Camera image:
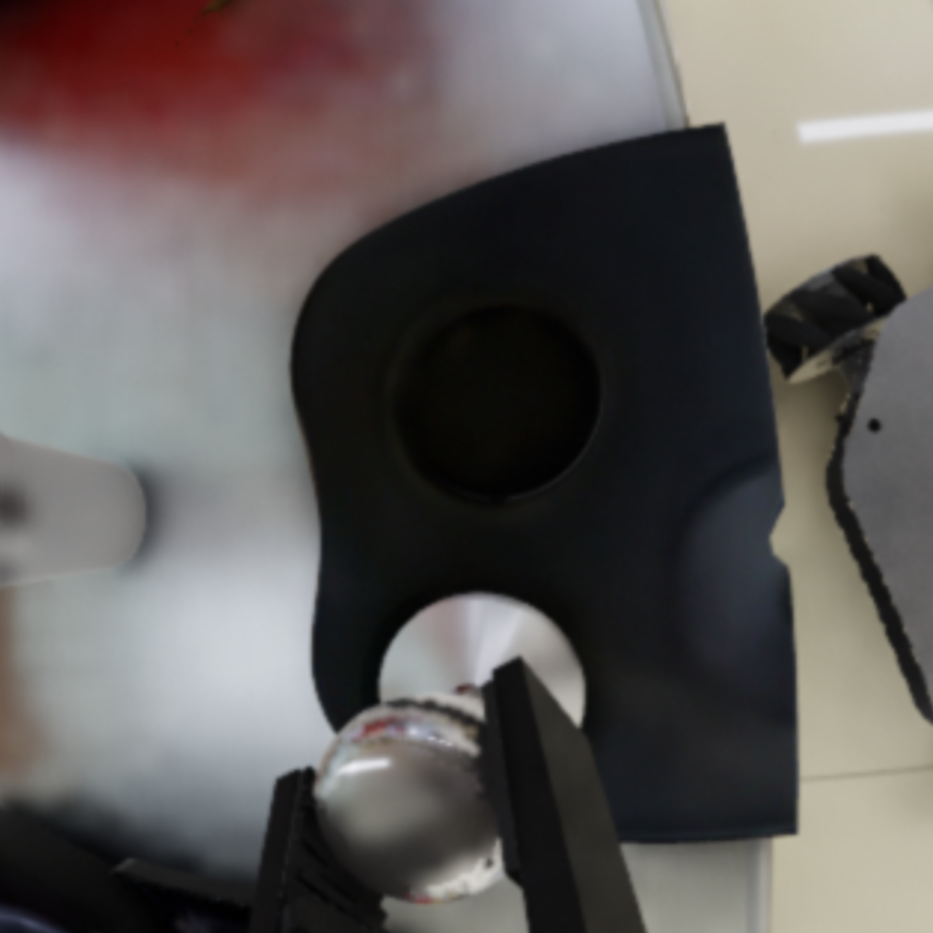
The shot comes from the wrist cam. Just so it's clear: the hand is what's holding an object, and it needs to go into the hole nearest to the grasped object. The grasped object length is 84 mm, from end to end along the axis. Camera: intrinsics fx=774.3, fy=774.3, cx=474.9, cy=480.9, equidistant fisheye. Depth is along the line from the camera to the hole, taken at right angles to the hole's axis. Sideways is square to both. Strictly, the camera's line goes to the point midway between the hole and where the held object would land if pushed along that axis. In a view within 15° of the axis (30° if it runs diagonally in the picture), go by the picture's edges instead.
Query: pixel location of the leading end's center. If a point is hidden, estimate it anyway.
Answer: (482, 691)
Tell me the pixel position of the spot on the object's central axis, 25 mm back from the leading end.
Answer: (466, 721)
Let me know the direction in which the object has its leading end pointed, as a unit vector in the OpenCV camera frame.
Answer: [0.17, -0.04, 0.98]
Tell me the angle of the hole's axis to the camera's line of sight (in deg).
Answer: 24
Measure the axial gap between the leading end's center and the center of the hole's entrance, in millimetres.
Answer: 8.2
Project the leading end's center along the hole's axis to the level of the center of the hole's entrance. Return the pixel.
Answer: (491, 686)
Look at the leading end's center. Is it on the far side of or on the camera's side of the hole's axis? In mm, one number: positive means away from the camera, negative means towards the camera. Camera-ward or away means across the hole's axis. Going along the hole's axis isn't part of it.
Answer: -10.4
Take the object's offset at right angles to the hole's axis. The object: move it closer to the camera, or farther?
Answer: Farther
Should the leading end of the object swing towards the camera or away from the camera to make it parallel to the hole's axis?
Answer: towards
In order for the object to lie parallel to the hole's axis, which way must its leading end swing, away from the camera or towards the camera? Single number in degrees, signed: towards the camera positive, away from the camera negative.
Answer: +5
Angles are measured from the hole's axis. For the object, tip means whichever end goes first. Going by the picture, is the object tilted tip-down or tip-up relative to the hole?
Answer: tip-up
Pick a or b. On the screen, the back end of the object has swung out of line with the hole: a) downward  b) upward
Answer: a
